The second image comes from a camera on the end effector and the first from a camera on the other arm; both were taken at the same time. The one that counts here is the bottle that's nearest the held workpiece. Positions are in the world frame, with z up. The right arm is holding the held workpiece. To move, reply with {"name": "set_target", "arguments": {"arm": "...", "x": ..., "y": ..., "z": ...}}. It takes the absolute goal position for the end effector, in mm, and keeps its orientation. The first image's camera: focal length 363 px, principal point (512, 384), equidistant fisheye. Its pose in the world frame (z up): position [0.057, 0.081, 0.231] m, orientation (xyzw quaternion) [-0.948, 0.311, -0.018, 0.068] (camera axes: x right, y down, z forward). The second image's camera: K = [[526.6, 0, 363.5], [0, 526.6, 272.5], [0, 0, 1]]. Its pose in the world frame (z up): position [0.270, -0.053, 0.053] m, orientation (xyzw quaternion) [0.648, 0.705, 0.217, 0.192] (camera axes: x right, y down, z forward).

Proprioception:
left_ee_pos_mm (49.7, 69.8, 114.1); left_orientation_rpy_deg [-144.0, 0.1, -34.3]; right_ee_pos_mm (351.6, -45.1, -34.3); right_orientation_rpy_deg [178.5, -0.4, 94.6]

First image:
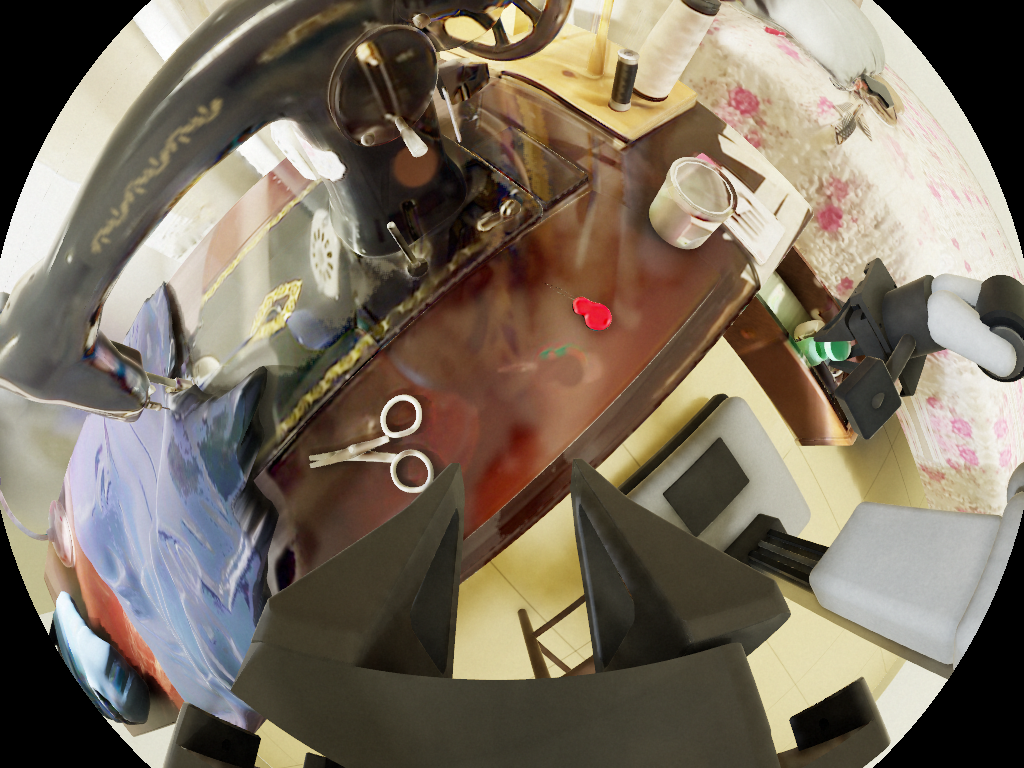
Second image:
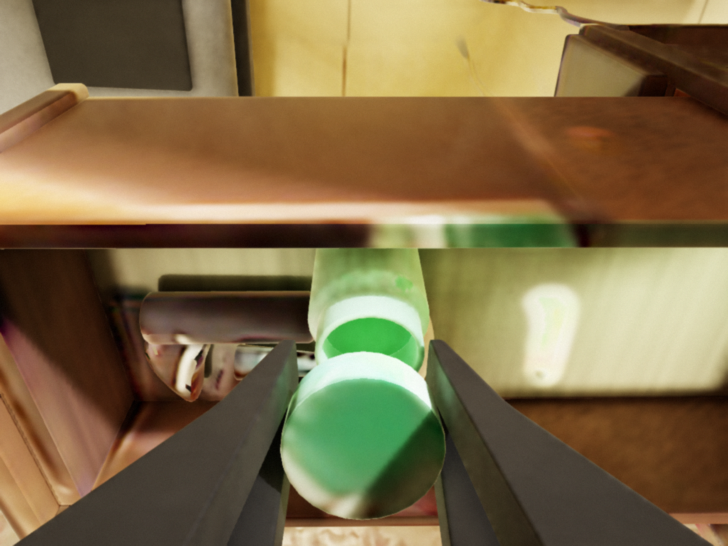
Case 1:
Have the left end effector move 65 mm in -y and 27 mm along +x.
{"name": "set_target", "arguments": {"arm": "left", "x": 76.7, "y": 4.8, "z": 114.1}}

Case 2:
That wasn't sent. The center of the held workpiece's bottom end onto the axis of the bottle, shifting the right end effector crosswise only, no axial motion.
{"name": "set_target", "arguments": {"arm": "right", "x": 351.4, "y": -43.4, "z": -34.3}}
